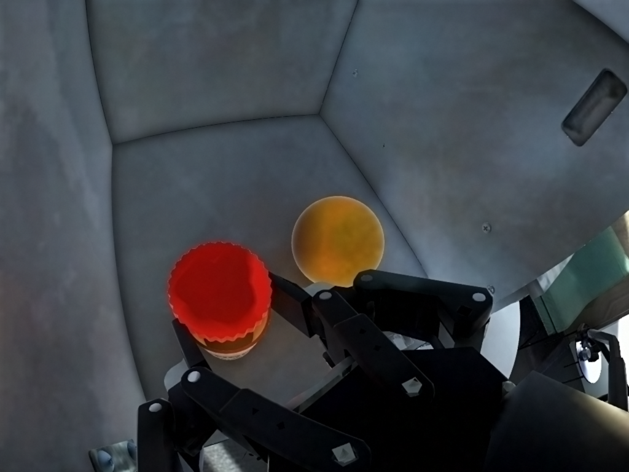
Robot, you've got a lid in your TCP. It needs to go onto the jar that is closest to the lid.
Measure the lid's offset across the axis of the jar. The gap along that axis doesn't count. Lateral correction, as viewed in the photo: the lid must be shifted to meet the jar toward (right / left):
Right

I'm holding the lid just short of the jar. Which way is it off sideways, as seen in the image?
Left.

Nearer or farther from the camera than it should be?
farther
